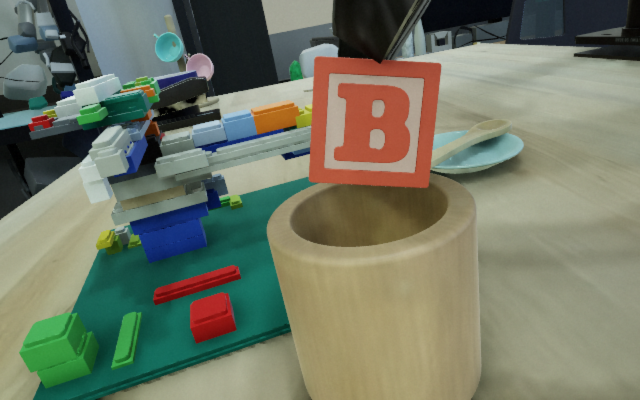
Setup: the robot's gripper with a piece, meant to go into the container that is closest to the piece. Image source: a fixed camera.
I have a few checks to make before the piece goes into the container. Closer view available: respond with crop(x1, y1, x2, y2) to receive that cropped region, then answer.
crop(240, 10, 540, 310)
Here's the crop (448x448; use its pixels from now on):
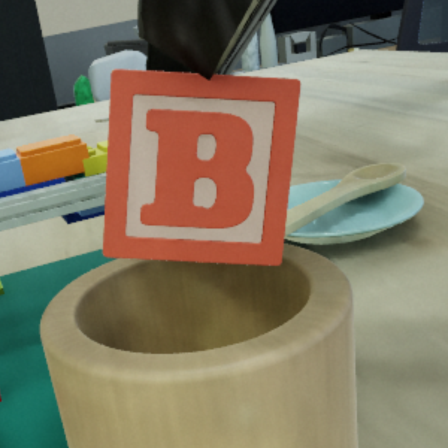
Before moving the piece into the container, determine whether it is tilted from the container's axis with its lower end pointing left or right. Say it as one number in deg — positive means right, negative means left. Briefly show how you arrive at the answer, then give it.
Lower end at (182, 247)
20 mm back along its center line: (190, 136)
If it were straight, that would be at (166, 139)
The difference has a component of 24.5 px right
At about 5.76 px/mm, that's 24.5 / 5.76 = 4.3 mm
Its top leans asin(4.3 / 20) = 12° that way, so its lower end points left
Final answer: -12
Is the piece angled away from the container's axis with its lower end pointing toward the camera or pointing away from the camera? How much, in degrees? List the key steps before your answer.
If it were straight, the piece would be seen about 70° from end-on
It's seen about 82° from end-on
Its top leans 82 - 70 = 12° away from the camera, so its lower end points toward the camera
Final answer: 12° toward
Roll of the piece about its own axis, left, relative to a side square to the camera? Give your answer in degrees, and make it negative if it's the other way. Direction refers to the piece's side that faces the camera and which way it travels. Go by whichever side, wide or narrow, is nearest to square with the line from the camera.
-7
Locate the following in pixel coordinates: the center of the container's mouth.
(188, 292)
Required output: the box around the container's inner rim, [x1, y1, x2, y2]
[74, 248, 310, 352]
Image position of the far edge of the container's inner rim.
(183, 251)
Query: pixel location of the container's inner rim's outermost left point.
(74, 308)
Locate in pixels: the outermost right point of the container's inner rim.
(307, 275)
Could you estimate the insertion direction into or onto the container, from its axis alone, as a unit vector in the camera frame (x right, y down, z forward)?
[0.17, 0.91, 0.39]
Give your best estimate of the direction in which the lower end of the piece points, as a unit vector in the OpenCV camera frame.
[-0.05, 0.98, 0.21]
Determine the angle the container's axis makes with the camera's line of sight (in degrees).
66
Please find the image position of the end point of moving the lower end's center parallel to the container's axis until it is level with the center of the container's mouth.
(188, 292)
